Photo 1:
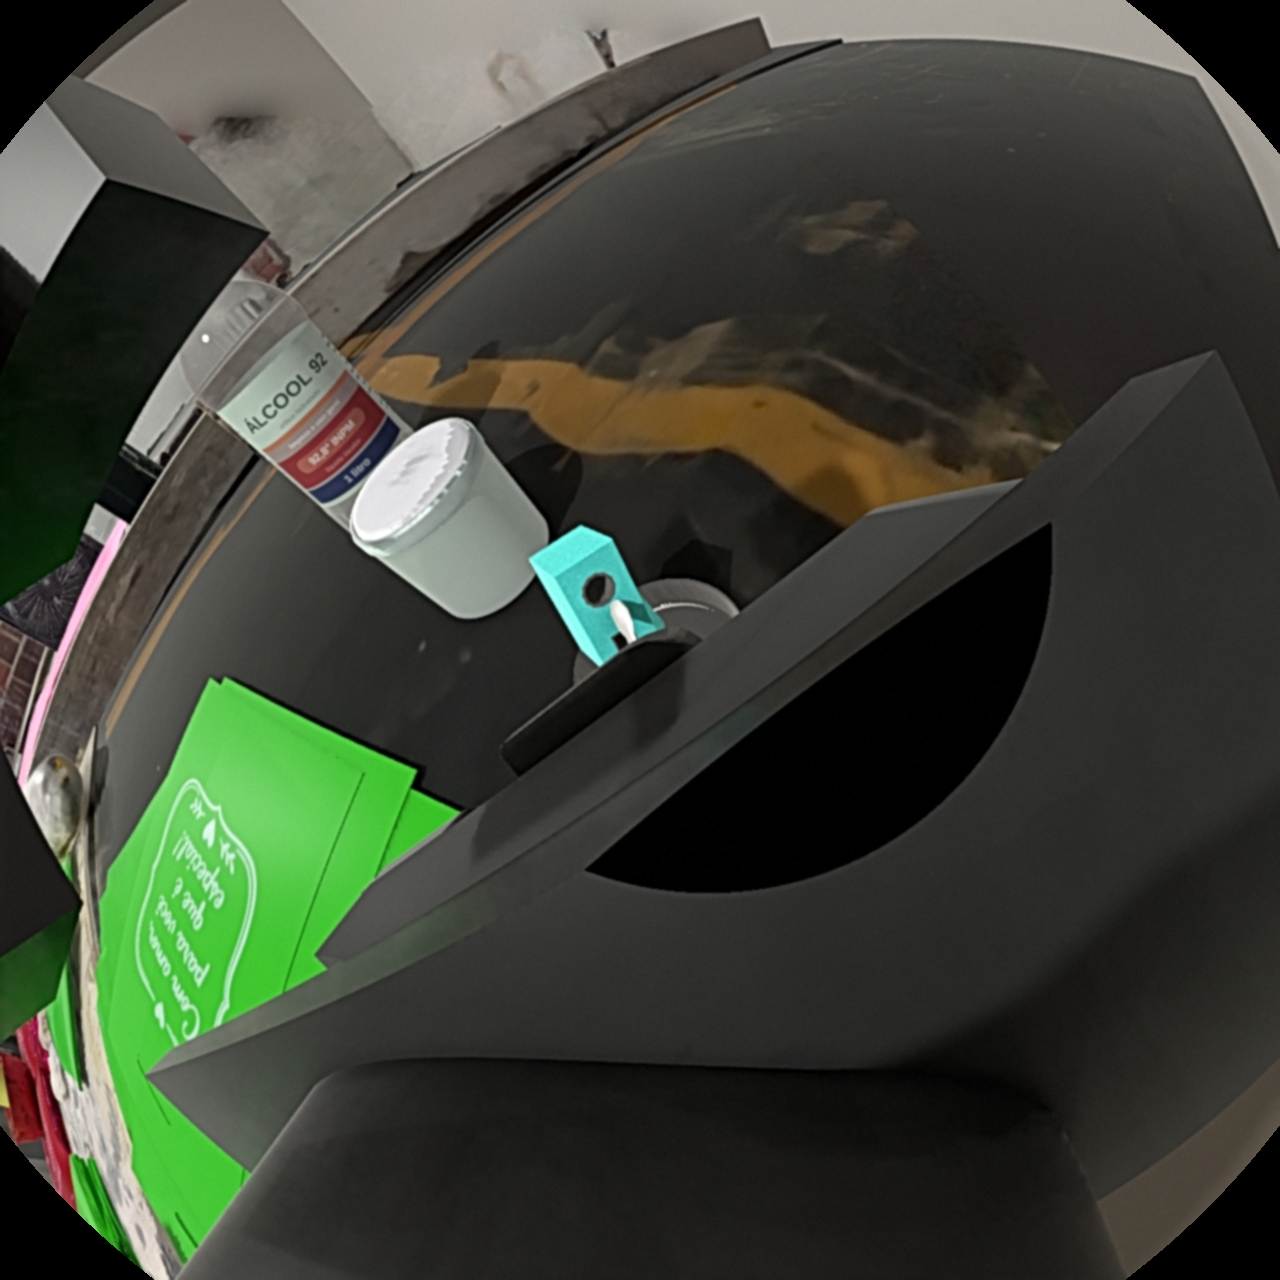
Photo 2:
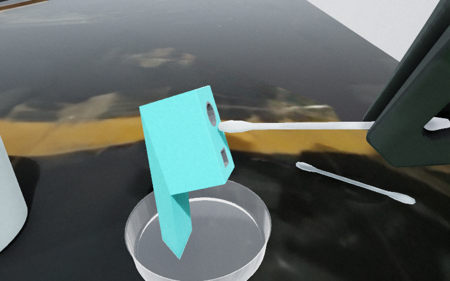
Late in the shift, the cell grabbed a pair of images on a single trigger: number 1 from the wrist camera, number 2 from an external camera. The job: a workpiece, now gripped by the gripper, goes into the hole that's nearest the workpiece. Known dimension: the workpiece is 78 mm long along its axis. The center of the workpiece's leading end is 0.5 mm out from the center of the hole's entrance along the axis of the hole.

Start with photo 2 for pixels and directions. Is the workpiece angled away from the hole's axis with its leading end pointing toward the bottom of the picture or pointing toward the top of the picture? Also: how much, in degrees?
up, 12 degrees

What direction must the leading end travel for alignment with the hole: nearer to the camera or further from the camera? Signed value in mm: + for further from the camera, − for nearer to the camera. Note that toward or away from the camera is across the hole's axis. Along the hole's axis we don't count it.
-3.0

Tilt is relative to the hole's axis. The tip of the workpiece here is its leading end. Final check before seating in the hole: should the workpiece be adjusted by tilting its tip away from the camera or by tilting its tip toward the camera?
It should be adjusted by tilting its tip 15° toward the camera.

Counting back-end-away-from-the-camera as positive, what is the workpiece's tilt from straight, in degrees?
-15 degrees

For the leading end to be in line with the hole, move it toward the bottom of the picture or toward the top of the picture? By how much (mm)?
up, 5.7 mm

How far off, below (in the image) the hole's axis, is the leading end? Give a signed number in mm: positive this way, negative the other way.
5.7
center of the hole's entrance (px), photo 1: (599, 590)
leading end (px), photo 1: (614, 602)
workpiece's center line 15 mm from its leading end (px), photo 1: (629, 633)
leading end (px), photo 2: (218, 126)
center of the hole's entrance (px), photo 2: (211, 113)
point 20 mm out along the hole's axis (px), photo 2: (259, 100)
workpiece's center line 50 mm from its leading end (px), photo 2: (347, 125)
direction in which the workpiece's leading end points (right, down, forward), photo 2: [-0.87, -0.01, 0.48]
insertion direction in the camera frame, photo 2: [-0.93, 0.23, 0.27]
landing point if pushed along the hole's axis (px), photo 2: (217, 126)
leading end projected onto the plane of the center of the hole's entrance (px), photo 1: (614, 602)
